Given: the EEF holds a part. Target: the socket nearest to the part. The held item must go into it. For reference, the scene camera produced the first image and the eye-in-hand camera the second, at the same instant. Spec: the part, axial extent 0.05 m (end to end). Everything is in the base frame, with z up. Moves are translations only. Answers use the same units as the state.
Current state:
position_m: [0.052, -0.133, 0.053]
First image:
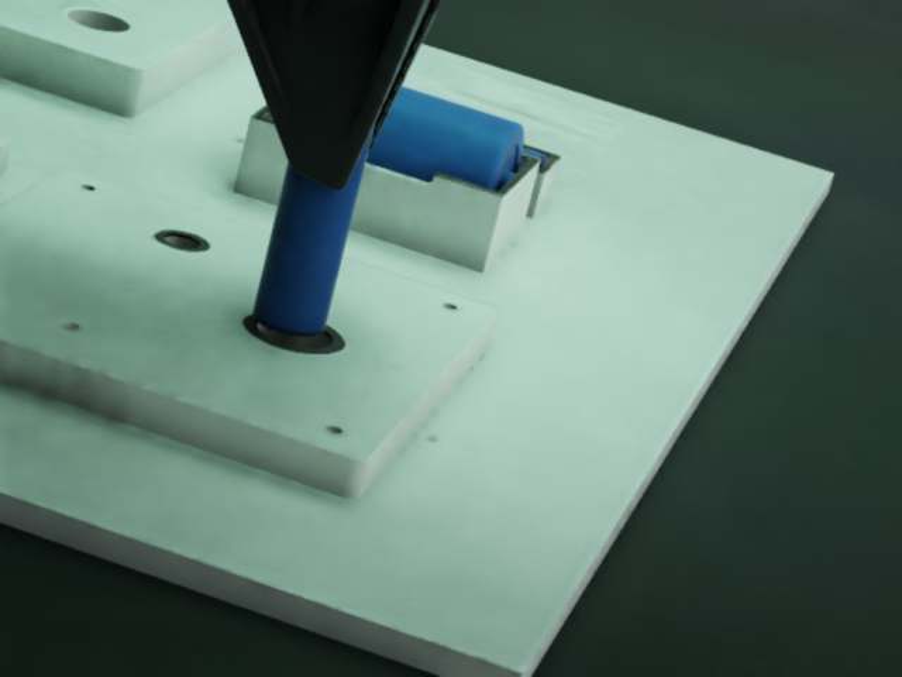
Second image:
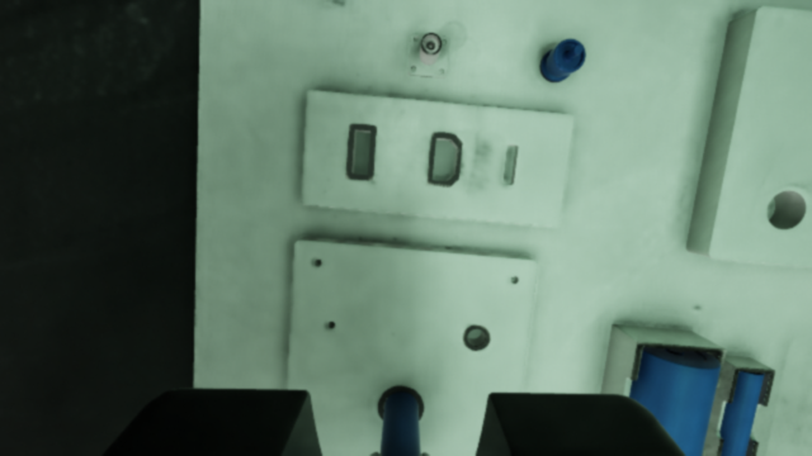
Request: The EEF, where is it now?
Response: [0.052, -0.133, 0.053]
